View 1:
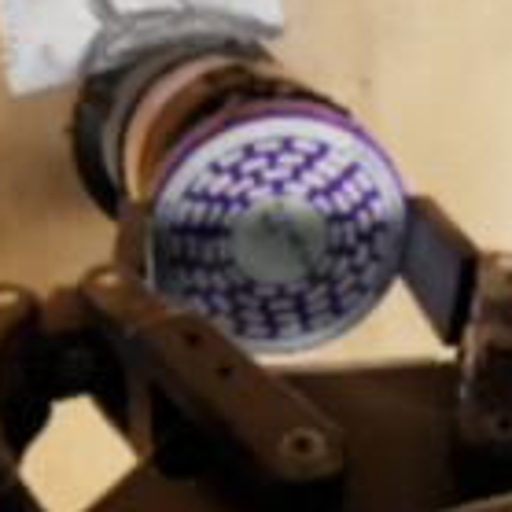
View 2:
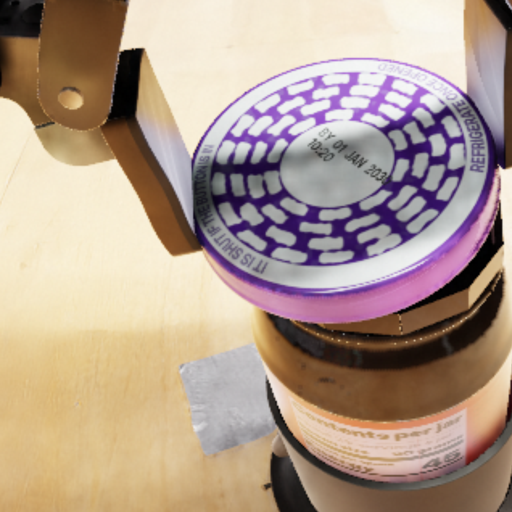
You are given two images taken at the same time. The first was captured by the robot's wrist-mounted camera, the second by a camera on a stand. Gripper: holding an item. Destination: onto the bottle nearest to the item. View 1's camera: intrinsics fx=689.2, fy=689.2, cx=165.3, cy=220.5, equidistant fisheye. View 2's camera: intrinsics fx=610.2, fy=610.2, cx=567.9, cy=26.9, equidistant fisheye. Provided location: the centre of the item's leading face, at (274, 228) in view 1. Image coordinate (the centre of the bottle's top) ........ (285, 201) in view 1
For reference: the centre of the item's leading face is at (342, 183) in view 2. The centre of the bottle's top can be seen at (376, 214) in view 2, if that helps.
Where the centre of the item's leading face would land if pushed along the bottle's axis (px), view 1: (259, 215)

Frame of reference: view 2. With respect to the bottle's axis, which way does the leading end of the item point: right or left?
Right

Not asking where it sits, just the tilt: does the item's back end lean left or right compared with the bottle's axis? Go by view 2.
Left
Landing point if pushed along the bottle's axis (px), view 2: (348, 229)
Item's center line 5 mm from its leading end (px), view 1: (278, 237)

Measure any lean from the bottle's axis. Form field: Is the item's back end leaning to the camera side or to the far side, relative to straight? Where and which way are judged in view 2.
The back end leans 10° to the camera side.

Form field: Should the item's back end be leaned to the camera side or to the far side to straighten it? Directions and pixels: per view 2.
The back end should be leaned 10° to the far side.
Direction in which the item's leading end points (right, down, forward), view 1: [-0.02, -0.41, 0.91]
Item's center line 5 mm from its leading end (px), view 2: (338, 168)
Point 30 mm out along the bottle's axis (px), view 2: (369, 104)
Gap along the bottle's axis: 13.2 mm
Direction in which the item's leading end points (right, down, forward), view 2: [-0.06, 0.82, 0.57]
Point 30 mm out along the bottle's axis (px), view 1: (327, 231)

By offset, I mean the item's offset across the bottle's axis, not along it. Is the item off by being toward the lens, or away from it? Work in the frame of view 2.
Toward the lens, 4.5 mm.

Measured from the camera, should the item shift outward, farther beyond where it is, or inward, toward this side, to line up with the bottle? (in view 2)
Outward
